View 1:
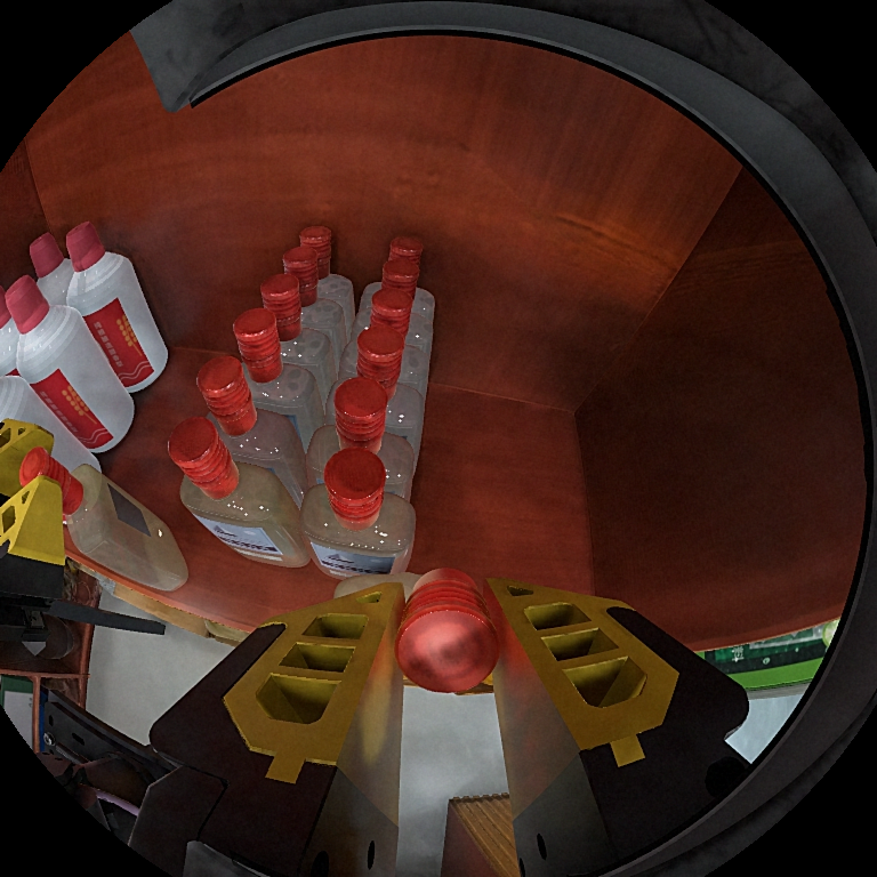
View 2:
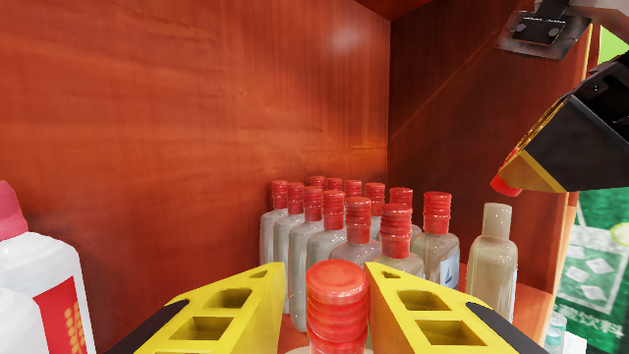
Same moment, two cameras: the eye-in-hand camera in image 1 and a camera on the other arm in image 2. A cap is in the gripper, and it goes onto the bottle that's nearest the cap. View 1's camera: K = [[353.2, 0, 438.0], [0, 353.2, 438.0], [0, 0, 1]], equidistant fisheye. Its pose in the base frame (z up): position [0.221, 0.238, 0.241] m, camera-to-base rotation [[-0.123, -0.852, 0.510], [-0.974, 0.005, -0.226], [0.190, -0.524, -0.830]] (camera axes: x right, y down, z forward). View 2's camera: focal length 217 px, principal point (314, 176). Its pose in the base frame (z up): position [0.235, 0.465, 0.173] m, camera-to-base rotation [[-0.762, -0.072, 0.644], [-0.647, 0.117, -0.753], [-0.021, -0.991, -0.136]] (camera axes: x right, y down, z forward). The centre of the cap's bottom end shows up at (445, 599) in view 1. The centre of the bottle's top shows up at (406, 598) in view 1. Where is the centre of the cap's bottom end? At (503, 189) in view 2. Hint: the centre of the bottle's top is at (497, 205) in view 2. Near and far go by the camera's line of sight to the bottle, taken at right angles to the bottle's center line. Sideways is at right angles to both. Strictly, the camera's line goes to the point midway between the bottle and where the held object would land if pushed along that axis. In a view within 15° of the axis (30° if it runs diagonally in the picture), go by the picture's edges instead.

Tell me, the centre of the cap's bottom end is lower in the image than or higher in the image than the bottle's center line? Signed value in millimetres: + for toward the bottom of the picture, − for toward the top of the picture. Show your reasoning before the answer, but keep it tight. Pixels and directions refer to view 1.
Leading end at (445, 599), bottle at (406, 598)
Gap along the axis ≈ 12.8 mm
Pushed straight on, it lands at (437, 603)
Its miss has a component of 3.8 px toward the bottom of the picture
Scale that way ≈ 2.86 px/mm
Offset = 3.8 / 2.86 = 1.3 mm
=> 1.3

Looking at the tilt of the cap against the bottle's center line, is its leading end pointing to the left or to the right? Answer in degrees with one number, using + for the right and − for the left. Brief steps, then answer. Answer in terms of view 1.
Leading end at (445, 599)
30 mm back along its center line: (446, 640)
If it were straight, that would be at (472, 585)
The difference has a component of 23.2 px to the left
At about 4.32 px/mm, that's 23.2 / 4.32 = 5.4 mm
Its tail end leans asin(5.4 / 30) = 10° that way, so its leading end points to the right
=> 10

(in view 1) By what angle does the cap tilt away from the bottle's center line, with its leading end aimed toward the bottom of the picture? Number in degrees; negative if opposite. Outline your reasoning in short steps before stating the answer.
Leading end at (445, 599)
30 mm back along its center line: (446, 640)
If it were straight, that would be at (472, 585)
The difference has a component of 54.6 px toward the bottom of the picture
At about 4.27 px/mm, that's 54.6 / 4.27 = 12.8 mm
Its tail end leans asin(12.8 / 30) = 25° that way, so its leading end points toward the top of the picture
=> -25

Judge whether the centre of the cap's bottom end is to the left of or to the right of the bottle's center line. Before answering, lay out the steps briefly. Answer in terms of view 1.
Leading end at (445, 599), bottle at (406, 598)
Gap along the axis ≈ 12.8 mm
Pushed straight on, it lands at (437, 603)
Its miss has a component of 31.0 px to the right
Scale that way ≈ 2.95 px/mm
Offset = 31.0 / 2.95 = 10.5 mm
=> Right
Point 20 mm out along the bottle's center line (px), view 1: (414, 591)
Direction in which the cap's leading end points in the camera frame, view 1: [0.01, 0.12, 0.99]
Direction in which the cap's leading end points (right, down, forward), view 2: [-0.14, 0.82, 0.55]
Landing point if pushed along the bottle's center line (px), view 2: (501, 203)

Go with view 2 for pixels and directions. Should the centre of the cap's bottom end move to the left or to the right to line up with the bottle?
Left

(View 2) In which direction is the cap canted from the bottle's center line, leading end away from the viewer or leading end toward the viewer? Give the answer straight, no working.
Away

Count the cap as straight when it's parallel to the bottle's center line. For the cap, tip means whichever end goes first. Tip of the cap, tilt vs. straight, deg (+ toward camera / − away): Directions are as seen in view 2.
-14°
